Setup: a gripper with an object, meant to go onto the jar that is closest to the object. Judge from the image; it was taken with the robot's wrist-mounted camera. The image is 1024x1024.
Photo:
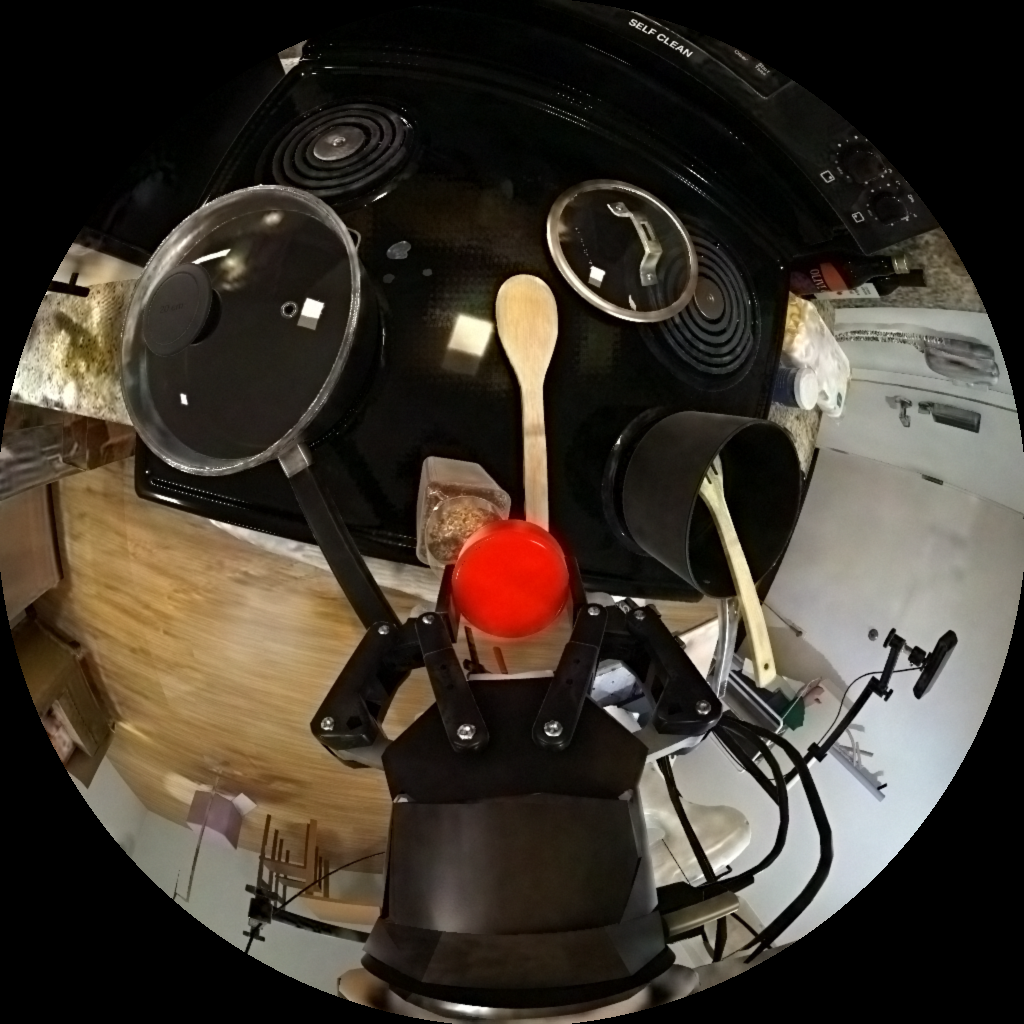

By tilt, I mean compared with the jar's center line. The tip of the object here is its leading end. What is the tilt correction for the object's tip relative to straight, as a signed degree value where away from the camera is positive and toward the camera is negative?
-10°

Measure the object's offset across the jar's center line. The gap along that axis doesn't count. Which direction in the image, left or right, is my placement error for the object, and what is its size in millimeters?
Right, 15.7 mm

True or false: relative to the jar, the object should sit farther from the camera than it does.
False

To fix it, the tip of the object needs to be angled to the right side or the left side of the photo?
It needs to be angled to the left side.
